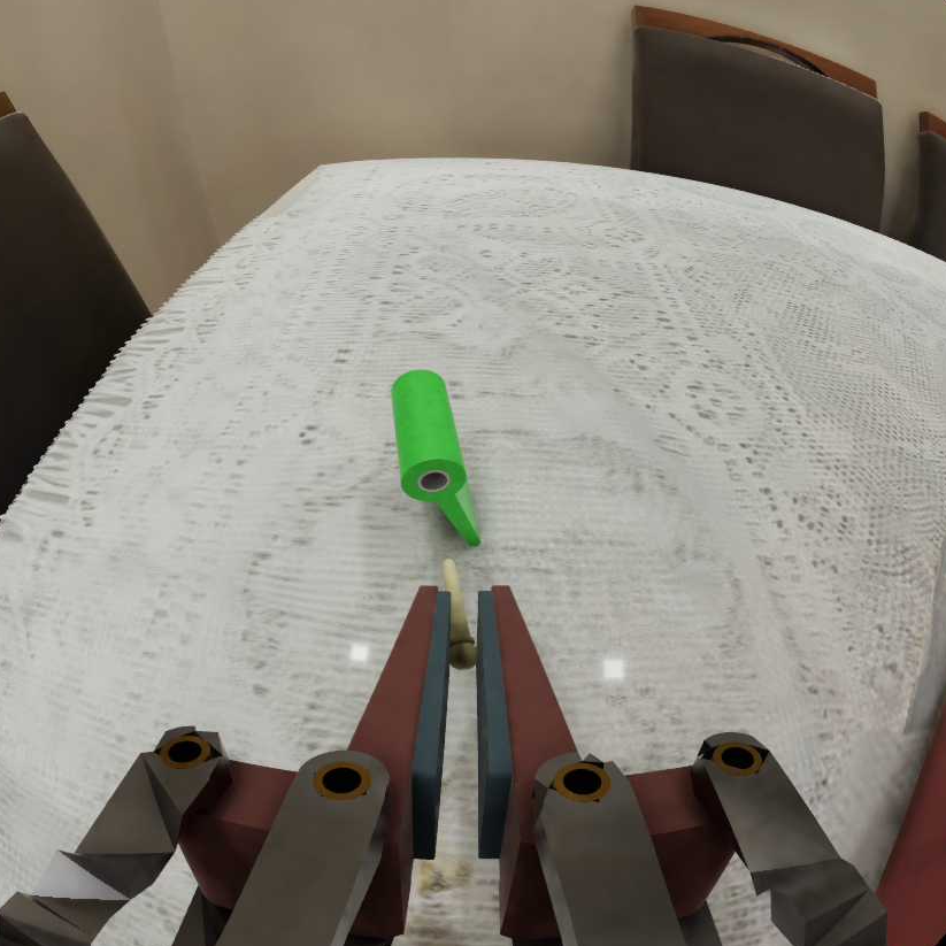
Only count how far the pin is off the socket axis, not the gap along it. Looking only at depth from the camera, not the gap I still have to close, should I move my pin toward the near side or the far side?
Toward the far side.

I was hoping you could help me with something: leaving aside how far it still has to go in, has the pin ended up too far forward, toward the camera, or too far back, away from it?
forward
